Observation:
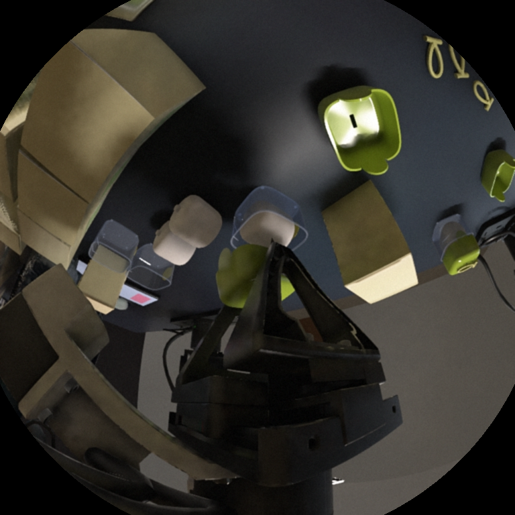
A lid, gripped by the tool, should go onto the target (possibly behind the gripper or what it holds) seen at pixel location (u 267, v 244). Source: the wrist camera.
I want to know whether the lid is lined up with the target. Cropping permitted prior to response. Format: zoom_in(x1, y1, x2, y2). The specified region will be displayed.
zoom_in(210, 200, 310, 300)
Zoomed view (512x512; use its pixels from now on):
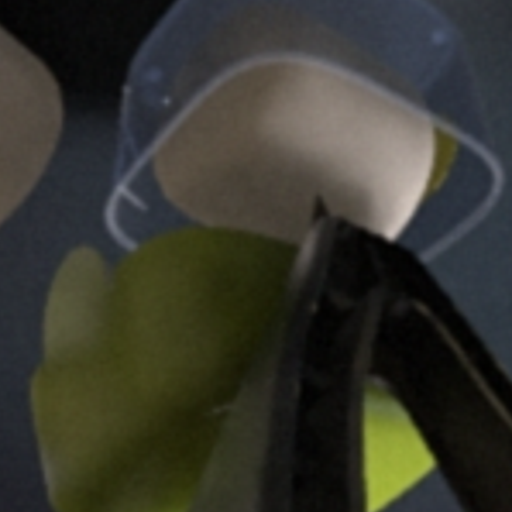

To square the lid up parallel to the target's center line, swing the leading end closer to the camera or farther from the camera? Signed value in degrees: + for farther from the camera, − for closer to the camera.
-2.9

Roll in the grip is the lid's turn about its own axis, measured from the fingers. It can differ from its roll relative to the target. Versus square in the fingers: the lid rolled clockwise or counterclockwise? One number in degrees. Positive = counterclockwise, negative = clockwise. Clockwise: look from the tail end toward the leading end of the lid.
-1.2

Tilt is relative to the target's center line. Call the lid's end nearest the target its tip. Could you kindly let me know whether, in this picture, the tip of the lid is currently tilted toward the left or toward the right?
The tip is tilted toward the left.

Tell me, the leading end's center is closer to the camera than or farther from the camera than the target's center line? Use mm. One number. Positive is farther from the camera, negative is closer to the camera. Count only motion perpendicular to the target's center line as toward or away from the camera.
+5.6

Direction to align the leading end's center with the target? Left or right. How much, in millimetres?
11.0 mm right

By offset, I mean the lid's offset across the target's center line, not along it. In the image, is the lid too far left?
Yes

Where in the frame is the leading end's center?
[215, 297]

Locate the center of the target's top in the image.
[296, 228]

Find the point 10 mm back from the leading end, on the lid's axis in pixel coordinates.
[230, 357]

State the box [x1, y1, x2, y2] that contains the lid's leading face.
[49, 236, 360, 347]

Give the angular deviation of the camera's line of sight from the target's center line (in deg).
51.6

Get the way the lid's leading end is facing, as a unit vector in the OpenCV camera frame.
[-0.20, -0.77, 0.60]

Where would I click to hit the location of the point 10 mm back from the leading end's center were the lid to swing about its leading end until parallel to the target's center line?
[214, 361]
